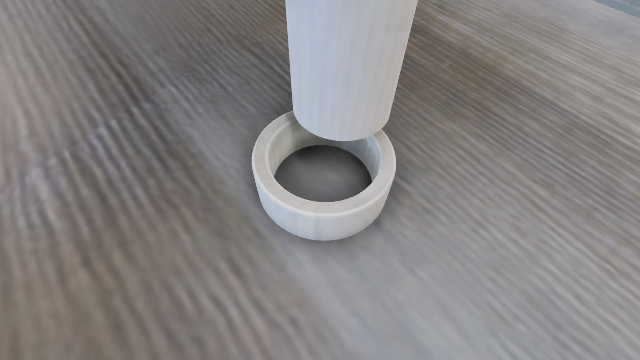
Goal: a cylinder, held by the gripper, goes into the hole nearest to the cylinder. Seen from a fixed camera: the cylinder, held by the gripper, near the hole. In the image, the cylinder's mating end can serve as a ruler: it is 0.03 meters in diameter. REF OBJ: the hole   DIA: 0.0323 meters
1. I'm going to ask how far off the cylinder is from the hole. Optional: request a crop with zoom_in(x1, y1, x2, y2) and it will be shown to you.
zoom_in(160, 0, 510, 350)
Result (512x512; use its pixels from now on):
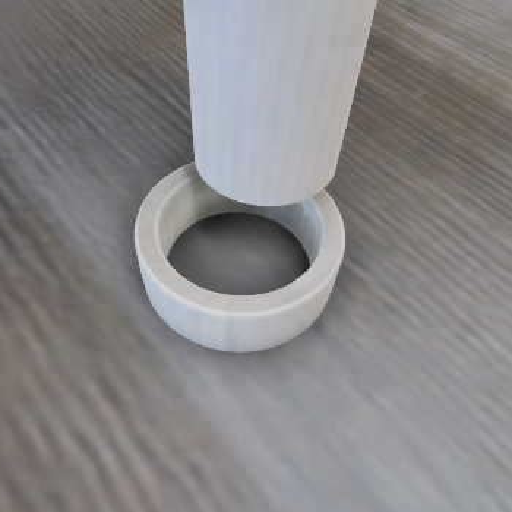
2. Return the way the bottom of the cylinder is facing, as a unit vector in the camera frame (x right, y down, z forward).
[-0.02, 0.60, 0.80]
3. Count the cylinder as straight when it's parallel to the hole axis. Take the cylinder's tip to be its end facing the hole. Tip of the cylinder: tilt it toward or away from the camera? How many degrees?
Away, 1.5°
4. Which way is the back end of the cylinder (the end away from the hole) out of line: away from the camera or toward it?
Away from the camera
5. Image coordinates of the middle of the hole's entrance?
[239, 223]
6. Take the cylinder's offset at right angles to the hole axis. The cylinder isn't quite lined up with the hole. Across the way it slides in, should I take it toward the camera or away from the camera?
toward
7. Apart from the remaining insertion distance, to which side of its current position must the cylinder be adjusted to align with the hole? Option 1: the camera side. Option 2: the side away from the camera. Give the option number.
1
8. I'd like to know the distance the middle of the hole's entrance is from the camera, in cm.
9.2 cm
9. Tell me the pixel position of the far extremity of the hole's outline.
[245, 165]
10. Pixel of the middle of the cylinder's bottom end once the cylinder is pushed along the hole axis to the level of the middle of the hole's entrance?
[263, 169]
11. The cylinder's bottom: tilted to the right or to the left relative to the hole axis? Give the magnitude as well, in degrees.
0.2° right
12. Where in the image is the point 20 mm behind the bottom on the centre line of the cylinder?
[273, 66]
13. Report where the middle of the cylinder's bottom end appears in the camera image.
[265, 155]
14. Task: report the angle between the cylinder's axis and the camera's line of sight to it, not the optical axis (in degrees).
50.5
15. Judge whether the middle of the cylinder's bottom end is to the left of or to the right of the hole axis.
right
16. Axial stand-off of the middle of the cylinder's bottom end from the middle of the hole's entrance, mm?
4 mm
